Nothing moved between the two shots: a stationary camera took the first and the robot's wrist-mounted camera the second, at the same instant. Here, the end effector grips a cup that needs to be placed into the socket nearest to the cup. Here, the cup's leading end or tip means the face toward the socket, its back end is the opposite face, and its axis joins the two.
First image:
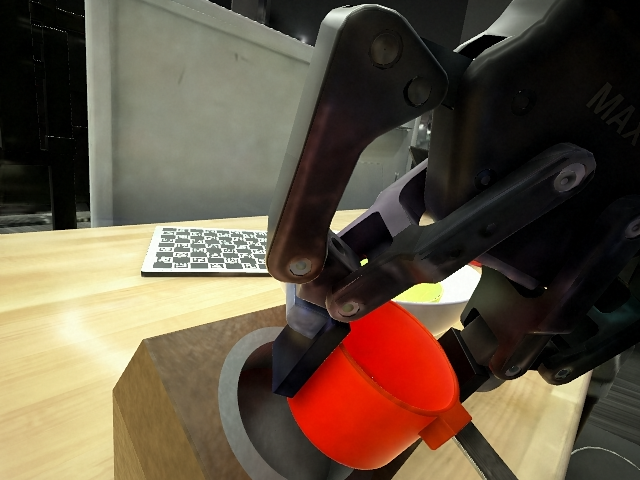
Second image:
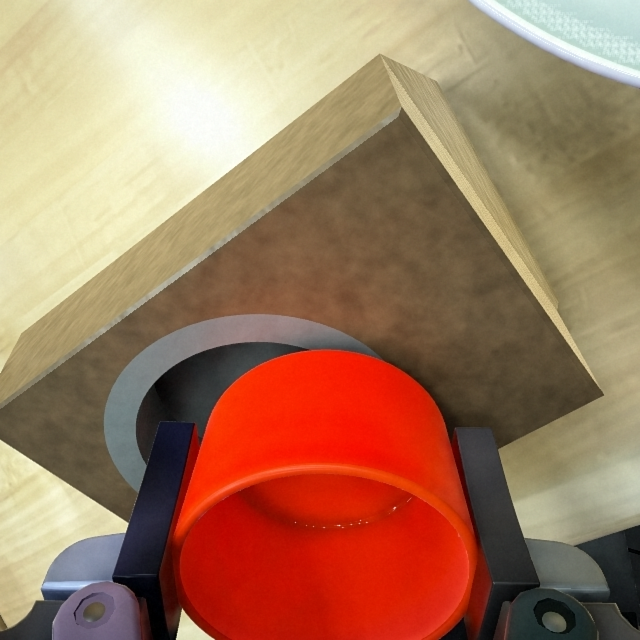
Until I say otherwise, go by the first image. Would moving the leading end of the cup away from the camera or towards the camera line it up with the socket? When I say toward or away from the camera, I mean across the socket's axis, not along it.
Towards
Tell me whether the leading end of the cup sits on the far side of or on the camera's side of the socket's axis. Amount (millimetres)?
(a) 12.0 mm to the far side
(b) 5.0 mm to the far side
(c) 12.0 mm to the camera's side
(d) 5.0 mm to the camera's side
a
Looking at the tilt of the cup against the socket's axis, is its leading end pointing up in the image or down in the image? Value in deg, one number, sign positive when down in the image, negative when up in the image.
+5
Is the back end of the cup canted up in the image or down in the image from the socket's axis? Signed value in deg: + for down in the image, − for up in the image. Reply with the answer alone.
-5
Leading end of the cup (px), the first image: (341, 402)
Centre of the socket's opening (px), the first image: (304, 403)
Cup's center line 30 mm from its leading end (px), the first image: (386, 352)
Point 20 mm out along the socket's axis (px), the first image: (336, 374)
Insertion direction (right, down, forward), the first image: [-0.56, 0.70, 0.45]
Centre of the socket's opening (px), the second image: (260, 438)
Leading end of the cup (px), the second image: (325, 441)
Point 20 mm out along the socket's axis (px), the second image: (257, 513)
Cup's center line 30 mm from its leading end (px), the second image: (323, 556)
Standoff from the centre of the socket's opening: 3.6 mm
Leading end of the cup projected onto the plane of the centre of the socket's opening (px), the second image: (325, 429)
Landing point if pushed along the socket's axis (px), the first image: (335, 406)
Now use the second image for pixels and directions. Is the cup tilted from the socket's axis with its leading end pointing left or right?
Right
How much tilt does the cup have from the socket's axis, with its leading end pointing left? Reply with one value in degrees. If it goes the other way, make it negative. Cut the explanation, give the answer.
-3
